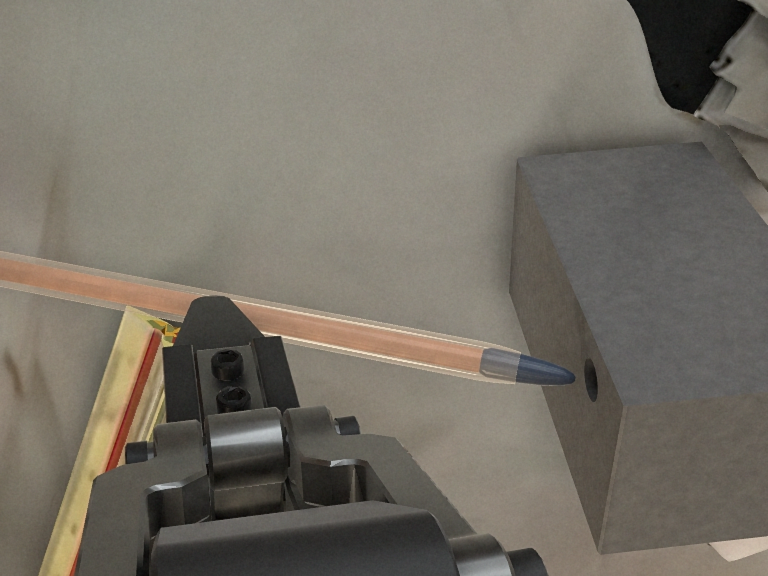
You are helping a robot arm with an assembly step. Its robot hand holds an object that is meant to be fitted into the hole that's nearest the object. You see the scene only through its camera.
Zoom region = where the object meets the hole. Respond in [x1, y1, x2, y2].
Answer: [390, 300, 620, 530]
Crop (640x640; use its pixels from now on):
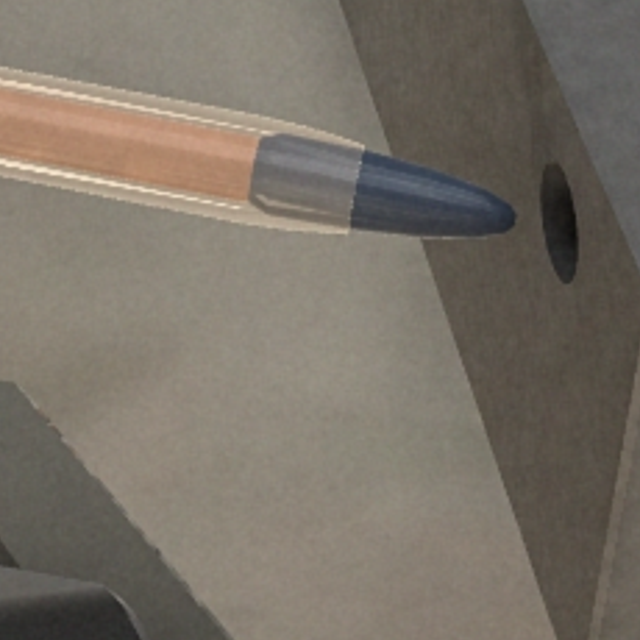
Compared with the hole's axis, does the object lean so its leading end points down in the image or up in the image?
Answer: down
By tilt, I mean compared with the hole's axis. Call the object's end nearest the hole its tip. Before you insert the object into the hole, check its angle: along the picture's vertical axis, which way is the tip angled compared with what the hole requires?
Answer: Down
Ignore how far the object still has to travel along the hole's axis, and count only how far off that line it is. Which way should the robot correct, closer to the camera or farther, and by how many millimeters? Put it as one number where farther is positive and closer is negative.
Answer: -3.0 mm
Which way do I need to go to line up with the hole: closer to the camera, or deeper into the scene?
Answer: Closer to the camera.
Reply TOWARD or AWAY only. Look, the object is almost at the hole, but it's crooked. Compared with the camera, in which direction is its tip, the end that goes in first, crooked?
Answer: TOWARD
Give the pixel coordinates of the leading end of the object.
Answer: (515,220)
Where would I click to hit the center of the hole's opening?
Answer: (559,221)
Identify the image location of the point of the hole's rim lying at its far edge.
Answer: (542,223)
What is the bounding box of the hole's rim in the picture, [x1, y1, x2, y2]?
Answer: [540, 159, 578, 284]
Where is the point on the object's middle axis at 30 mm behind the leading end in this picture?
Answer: (96,140)
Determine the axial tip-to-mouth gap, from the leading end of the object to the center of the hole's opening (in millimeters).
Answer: 2.2 mm
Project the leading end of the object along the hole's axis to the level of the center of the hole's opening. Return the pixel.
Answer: (546,217)
